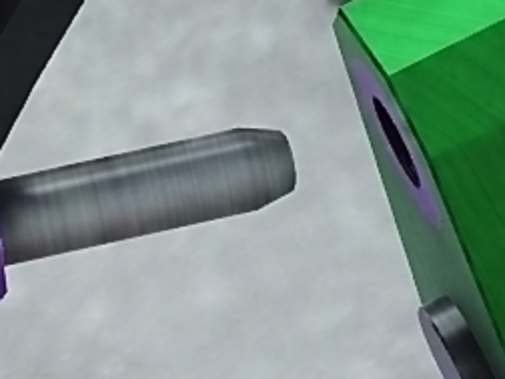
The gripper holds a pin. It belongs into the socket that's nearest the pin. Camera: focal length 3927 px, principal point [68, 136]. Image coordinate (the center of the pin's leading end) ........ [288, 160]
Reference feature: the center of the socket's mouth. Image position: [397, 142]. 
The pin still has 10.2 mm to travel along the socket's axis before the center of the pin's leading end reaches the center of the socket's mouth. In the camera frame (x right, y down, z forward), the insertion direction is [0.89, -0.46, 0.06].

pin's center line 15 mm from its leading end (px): [134, 194]
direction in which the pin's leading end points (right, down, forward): [0.97, -0.21, 0.14]
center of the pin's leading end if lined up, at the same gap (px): [302, 191]
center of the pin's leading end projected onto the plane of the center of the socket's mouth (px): [383, 110]
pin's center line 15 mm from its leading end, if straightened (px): [146, 233]
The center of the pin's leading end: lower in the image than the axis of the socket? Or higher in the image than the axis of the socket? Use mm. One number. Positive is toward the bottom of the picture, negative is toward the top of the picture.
-3.3
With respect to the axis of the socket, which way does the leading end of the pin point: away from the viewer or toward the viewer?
away
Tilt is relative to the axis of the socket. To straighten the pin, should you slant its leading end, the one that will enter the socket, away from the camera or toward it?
toward
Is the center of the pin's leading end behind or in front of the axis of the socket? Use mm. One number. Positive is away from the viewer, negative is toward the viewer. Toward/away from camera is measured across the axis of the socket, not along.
-1.5
